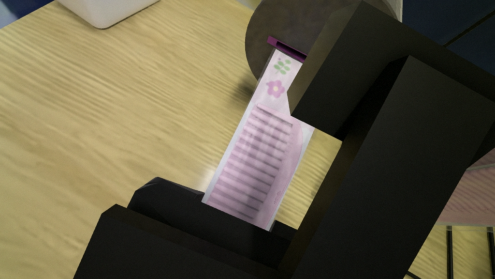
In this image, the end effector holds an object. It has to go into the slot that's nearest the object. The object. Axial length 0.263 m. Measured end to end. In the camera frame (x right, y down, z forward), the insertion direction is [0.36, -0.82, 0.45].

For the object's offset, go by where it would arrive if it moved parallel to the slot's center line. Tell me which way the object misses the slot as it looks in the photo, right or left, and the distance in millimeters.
Left, 2 millimeters
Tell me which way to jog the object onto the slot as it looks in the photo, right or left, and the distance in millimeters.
Right, 2 millimeters
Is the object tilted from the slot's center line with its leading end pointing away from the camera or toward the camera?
Toward
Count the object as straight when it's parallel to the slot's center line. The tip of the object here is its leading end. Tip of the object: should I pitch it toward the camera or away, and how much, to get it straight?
Away, 20°
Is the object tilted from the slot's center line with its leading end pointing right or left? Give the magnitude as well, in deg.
5 degrees right
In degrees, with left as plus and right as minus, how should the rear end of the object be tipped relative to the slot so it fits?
-5°
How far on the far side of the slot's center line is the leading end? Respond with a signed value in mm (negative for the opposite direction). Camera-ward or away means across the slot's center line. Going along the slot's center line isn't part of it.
0
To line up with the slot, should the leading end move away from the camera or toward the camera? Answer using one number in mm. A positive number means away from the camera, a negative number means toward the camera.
0
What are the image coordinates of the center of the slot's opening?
(311, 62)
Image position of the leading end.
(308, 64)
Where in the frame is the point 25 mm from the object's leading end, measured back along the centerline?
(296, 90)
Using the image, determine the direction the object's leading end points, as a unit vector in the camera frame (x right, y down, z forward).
[0.42, -0.90, 0.10]
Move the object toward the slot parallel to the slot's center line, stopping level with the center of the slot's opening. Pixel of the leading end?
(309, 61)
